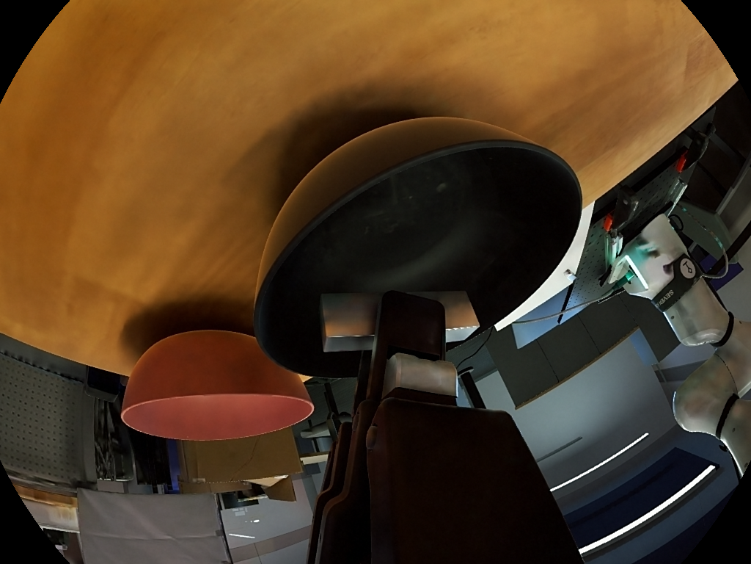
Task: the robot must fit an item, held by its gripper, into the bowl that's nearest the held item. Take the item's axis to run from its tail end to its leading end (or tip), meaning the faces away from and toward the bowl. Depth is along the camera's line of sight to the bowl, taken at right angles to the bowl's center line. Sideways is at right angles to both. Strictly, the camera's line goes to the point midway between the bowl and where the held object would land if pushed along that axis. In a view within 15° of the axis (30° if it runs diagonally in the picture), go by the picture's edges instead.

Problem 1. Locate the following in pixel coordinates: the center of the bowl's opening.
(441, 305)

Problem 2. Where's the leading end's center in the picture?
(395, 300)

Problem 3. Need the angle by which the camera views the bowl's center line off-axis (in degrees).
66.8

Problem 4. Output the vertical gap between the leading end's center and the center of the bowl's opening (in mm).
3.9

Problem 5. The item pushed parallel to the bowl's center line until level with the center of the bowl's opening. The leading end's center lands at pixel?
(392, 292)

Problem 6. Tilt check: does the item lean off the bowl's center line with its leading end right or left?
right

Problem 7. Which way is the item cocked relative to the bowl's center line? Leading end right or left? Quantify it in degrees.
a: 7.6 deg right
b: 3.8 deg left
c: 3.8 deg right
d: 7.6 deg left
a

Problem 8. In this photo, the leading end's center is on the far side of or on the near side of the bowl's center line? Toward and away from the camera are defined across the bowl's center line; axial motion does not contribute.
near side

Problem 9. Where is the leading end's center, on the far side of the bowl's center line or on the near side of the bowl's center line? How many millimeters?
32.2 mm to the near side

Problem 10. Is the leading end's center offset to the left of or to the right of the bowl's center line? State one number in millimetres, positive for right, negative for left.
-16.4

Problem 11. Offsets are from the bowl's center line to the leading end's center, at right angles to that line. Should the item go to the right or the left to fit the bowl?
It should go to the right.
